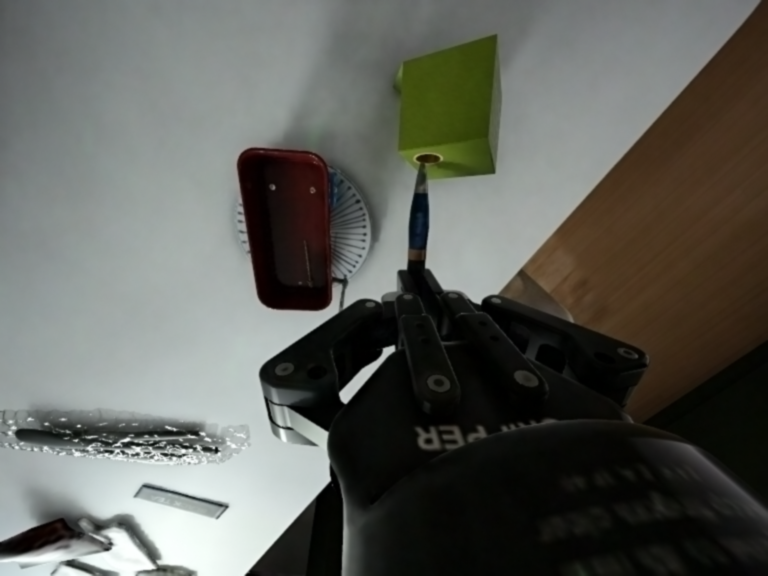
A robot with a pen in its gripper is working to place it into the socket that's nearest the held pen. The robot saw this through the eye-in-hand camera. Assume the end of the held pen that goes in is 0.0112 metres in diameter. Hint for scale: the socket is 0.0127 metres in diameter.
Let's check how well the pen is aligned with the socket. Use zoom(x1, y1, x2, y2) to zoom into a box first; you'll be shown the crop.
zoom(370, 120, 480, 230)
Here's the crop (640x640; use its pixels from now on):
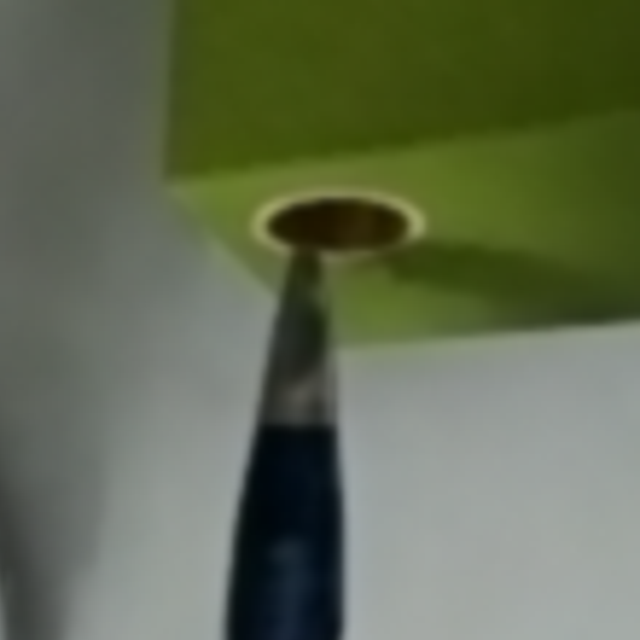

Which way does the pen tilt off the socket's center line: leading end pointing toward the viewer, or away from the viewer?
toward

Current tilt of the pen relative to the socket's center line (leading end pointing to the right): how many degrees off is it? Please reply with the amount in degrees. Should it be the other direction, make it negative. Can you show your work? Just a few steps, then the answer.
Leading end at [307, 246]
20 mm back along its center line: [292, 481]
If it were straight, that would be at [293, 476]
The difference has a component of 0.6 px to the left
At about 10.94 px/mm, that's 0.6 / 10.94 = 0.1 mm
Its rear end leans asin(0.1 / 20) = 0° that way
=> 0

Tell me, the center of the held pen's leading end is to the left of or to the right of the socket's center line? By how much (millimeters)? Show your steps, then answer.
Leading end at [307, 246], socket at [337, 226]
Gap along the axis ≈ 1.8 mm
Pushed straight in, it lands at [309, 224]
Its miss has a component of 28.5 px to the left
Scale that way ≈ 11.33 px/mm
Offset = 28.5 / 11.33 = 2.5 mm
=> 2.5 mm left

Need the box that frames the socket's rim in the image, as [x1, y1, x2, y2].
[266, 197, 410, 253]

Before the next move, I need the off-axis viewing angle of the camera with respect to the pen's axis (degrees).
85

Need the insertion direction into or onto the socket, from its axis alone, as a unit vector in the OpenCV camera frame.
[0.05, -0.99, -0.10]
